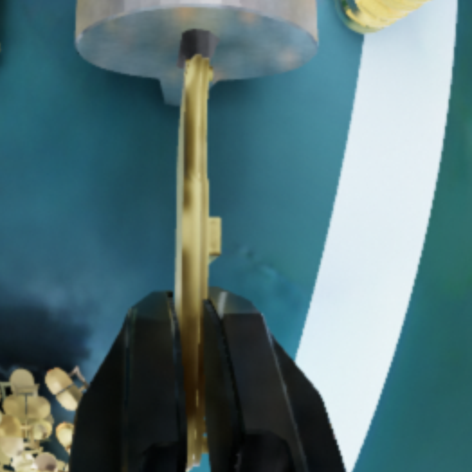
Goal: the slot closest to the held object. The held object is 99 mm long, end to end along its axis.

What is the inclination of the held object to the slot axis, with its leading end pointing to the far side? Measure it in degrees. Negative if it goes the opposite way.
13

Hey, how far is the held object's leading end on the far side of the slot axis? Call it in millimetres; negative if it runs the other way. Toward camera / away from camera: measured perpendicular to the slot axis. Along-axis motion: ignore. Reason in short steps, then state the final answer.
Leading end at (195, 65), slot at (196, 51)
Gap along the axis ≈ 3.9 mm
Pushed straight in, it lands at (195, 51)
Its miss has a component of 0.3 px to the near side
Scale that way ≈ 1.16 px/mm
Offset = 0.3 / 1.16 = 0.3 mm
Final answer: -0.3

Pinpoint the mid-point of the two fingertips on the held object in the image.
(187, 301)

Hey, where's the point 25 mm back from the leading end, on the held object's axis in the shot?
(195, 155)

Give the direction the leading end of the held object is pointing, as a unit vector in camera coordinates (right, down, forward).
[0.02, -1.00, 0.00]

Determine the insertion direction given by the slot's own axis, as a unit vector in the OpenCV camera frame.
[0.01, -0.97, -0.23]

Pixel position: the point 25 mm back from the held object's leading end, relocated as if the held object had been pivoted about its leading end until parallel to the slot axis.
(195, 160)

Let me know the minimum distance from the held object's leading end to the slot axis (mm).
0.3
